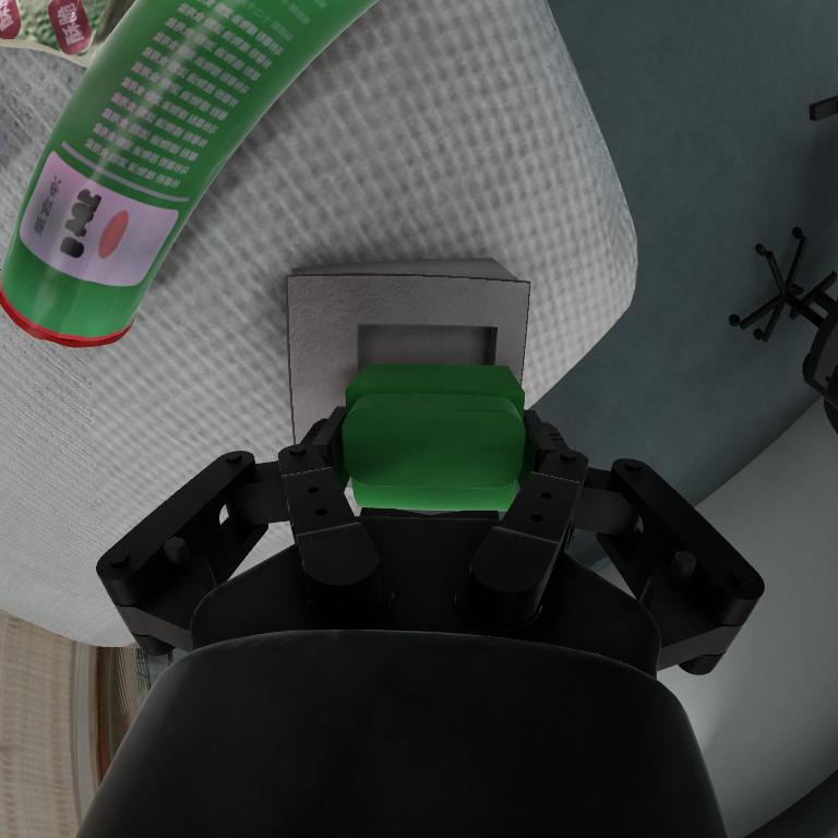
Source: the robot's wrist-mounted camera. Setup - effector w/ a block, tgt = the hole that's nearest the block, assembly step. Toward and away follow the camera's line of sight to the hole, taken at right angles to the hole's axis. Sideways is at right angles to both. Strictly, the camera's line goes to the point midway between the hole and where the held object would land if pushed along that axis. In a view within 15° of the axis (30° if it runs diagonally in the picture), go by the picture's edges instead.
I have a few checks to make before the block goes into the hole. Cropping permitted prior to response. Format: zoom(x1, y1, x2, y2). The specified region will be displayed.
zoom(270, 250, 590, 570)
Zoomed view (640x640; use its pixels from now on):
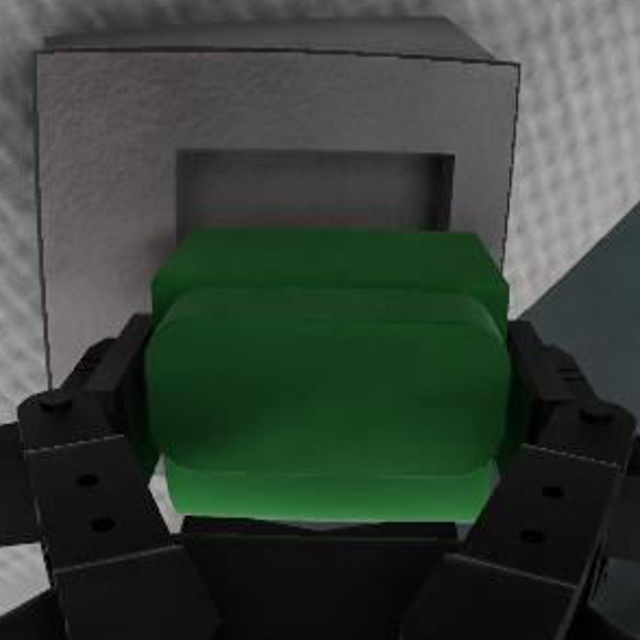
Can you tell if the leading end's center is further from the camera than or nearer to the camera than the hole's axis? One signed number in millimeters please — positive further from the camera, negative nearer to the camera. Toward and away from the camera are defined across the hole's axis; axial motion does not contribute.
14
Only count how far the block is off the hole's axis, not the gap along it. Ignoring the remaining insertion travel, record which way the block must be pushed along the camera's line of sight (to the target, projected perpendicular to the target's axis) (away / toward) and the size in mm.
Toward, 14 mm
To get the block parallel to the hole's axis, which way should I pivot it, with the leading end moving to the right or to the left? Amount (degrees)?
10° left
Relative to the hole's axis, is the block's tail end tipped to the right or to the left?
left
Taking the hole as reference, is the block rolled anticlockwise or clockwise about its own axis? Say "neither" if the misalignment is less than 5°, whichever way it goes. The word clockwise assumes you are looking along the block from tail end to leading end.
neither
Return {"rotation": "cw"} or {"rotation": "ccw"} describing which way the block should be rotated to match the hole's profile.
{"rotation": "cw"}
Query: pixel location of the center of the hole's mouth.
(313, 280)
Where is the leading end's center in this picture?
(332, 358)
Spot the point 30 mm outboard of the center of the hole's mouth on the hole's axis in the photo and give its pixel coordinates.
(335, 324)
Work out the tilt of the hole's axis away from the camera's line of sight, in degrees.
18
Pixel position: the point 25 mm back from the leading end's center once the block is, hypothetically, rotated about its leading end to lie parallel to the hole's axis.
(353, 406)
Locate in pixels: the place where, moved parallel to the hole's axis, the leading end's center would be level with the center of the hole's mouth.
(324, 339)
